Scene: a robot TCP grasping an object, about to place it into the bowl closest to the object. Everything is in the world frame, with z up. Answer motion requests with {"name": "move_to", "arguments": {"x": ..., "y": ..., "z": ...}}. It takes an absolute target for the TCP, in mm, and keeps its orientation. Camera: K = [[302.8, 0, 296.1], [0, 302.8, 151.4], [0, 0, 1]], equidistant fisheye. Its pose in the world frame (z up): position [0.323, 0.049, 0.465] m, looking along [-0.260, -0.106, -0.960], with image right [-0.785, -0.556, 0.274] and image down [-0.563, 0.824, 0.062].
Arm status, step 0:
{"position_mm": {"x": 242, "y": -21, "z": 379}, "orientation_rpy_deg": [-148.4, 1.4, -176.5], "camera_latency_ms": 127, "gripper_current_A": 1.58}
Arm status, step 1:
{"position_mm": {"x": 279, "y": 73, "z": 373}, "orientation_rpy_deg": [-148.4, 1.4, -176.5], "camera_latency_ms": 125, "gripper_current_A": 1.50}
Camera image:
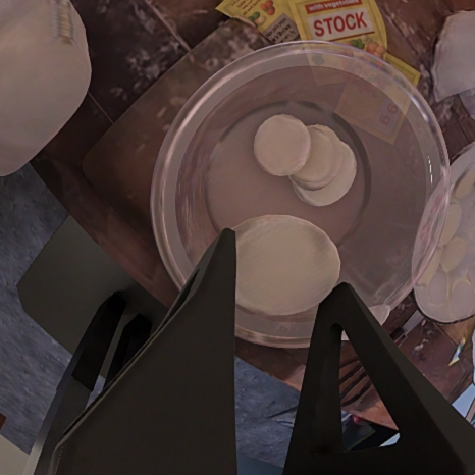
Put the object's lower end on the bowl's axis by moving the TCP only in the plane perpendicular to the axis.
{"name": "move_to", "arguments": {"x": 252, "y": 47, "z": 373}}
